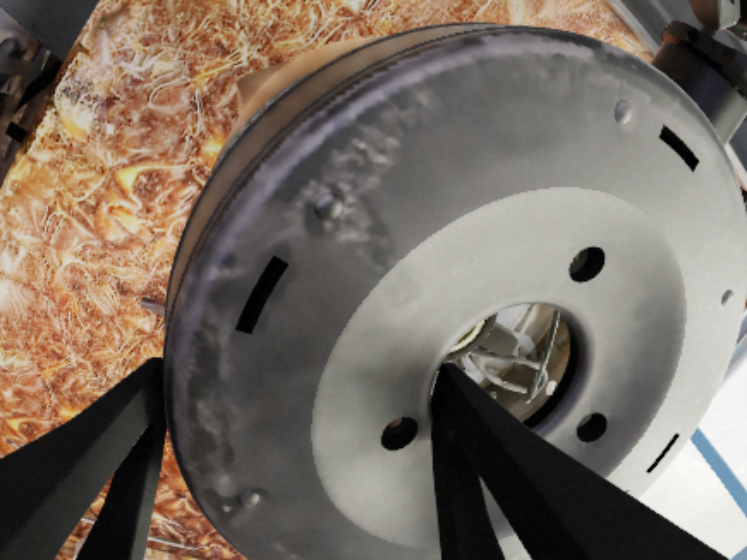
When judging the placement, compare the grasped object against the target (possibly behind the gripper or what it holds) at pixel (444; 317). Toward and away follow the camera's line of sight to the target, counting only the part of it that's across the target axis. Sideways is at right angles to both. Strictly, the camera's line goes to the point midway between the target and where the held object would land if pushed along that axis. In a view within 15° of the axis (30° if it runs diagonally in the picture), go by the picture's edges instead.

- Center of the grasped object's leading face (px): (472, 337)
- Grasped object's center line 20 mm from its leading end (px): (506, 378)
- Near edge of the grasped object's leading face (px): (314, 69)
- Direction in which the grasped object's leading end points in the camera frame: [-0.12, -0.37, 0.92]
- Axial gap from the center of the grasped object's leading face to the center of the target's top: 17.5 mm
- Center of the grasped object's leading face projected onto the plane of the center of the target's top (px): (452, 302)
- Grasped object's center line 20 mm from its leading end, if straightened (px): (499, 385)

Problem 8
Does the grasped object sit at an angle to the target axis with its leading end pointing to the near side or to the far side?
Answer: Far side

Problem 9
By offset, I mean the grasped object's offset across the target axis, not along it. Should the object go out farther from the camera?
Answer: Yes
